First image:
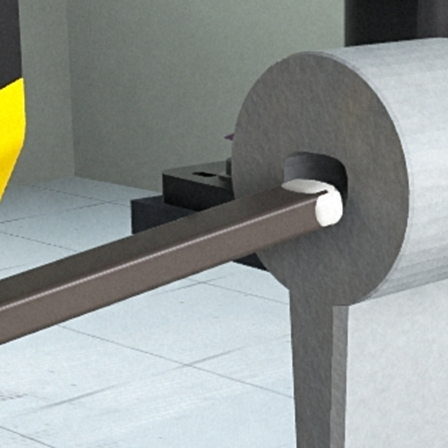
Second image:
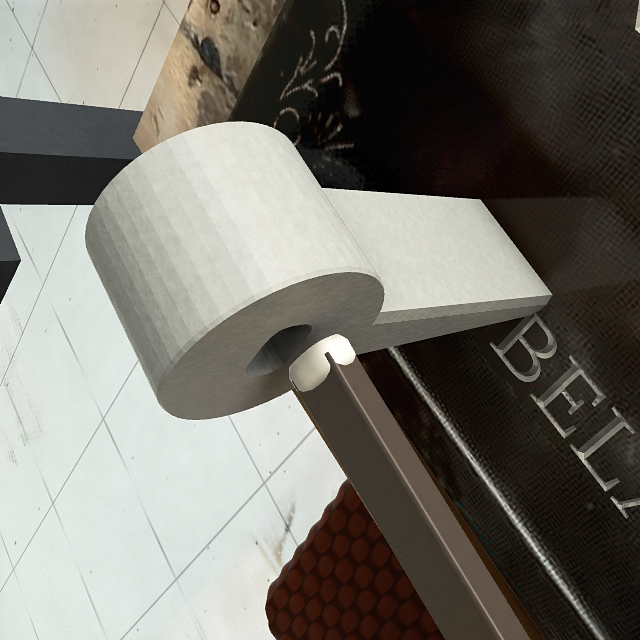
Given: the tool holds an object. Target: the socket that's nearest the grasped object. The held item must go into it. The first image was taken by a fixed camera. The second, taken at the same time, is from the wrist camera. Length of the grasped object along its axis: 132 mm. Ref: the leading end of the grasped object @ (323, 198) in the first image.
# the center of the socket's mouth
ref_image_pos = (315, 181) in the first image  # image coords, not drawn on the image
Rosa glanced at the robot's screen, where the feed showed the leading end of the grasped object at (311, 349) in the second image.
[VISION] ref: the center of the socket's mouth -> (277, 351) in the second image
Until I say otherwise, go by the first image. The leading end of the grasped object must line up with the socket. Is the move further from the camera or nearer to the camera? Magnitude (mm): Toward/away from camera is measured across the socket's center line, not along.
4 mm further

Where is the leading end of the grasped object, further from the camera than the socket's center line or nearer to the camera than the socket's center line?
Nearer

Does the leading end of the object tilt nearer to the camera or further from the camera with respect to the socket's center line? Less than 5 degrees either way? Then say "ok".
Nearer

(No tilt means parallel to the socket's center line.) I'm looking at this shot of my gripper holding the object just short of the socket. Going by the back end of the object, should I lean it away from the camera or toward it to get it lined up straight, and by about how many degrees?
Toward the camera, 9°

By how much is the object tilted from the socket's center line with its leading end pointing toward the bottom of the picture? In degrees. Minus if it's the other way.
-7

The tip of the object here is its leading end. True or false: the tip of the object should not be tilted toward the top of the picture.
True
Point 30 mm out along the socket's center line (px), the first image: (125, 217)
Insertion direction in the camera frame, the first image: [0.70, -0.19, 0.69]
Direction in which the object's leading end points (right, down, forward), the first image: [0.77, -0.31, 0.55]
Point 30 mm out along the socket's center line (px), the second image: (397, 565)
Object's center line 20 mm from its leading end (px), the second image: (397, 490)
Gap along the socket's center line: 3 mm
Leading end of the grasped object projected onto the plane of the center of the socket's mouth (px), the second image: (300, 330)
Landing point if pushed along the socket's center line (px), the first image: (340, 195)
